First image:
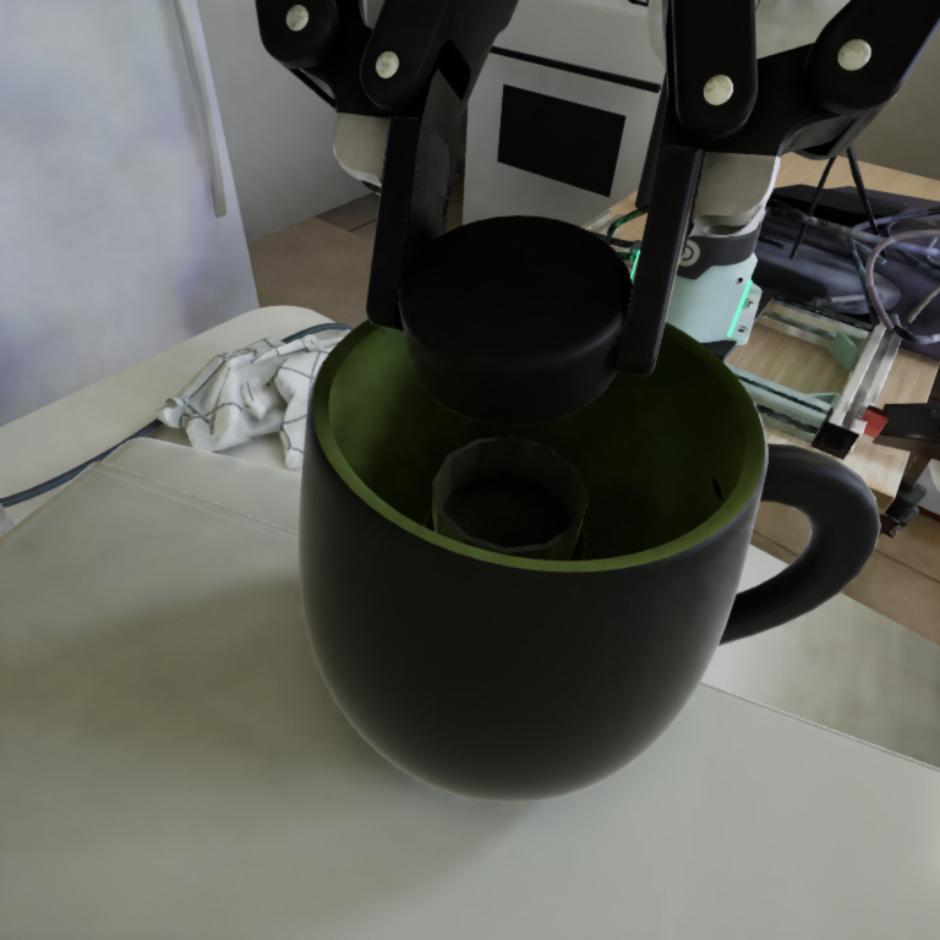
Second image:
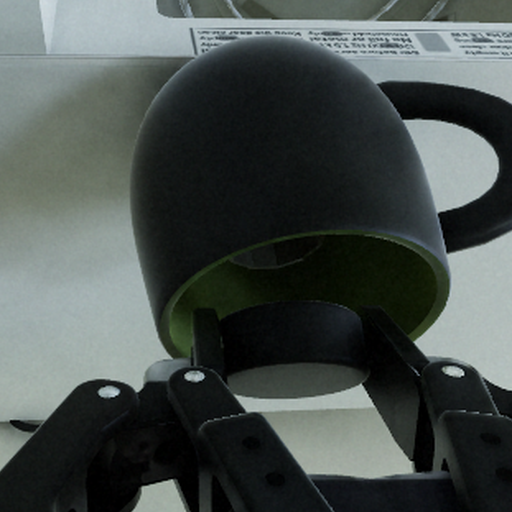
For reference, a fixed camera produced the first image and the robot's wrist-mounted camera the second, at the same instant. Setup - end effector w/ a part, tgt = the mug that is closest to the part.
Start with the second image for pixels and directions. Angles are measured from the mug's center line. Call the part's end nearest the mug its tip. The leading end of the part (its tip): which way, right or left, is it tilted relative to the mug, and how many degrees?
Right, 6°
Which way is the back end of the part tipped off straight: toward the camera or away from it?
The back end is tipped away from the camera.
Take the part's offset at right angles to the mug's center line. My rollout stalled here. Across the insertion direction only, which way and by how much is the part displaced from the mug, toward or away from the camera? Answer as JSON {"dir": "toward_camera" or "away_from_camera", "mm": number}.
{"dir": "toward_camera", "mm": 8.3}
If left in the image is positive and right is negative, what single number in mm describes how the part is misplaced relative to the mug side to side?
+4.7 mm
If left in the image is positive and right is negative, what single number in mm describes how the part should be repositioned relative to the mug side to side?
-4.7 mm
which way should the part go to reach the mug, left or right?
right
